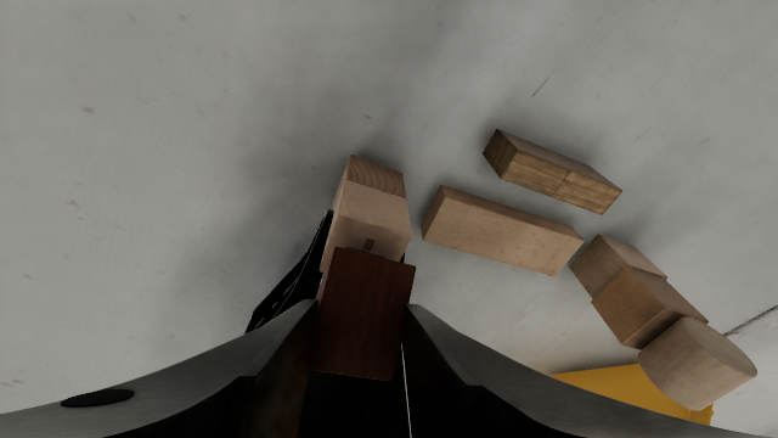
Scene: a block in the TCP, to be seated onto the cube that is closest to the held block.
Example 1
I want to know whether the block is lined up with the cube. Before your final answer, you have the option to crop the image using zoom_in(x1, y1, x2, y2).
zoom_in(240, 180, 470, 410)
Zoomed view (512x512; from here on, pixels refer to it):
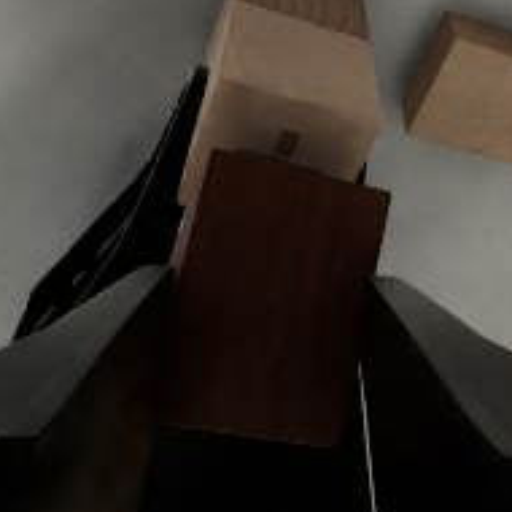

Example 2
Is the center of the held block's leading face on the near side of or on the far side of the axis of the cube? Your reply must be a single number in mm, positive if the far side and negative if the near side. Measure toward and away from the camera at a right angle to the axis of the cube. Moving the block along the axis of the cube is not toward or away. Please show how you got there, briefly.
Leading end at (276, 228), cube at (276, 166)
Gap along the axis ≈ 14.8 mm
Pushed straight on, it lands at (278, 169)
Its miss has a component of 3.0 px to the far side
Scale that way ≈ 4.32 px/mm
Offset = 3.0 / 4.32 = 0.7 mm
So: +0.7

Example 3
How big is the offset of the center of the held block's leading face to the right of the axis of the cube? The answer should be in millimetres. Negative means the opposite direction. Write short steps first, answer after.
Leading end at (276, 228), cube at (276, 166)
Gap along the axis ≈ 14.8 mm
Pushed straight on, it lands at (278, 169)
Its miss has a component of 1.7 px right
Scale that way ≈ 5.55 px/mm
Offset = 1.7 / 5.55 = 0.3 mm
So: +0.3

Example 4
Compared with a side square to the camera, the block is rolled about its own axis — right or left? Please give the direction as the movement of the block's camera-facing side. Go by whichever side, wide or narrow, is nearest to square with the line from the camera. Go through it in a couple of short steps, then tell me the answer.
Across its leading end, its midline runs from (188, 208) to (358, 247)
Square to the camera, that would run from (185, 228) to (365, 227)
So it's rolled about 19° right
So: Right
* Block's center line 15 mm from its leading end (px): (275, 304)
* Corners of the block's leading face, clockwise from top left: (212, 144), (392, 190), (329, 297), (166, 264)
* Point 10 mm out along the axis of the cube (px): (275, 204)
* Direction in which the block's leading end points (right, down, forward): [-0.06, -0.59, 0.81]
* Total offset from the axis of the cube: 0.8 mm
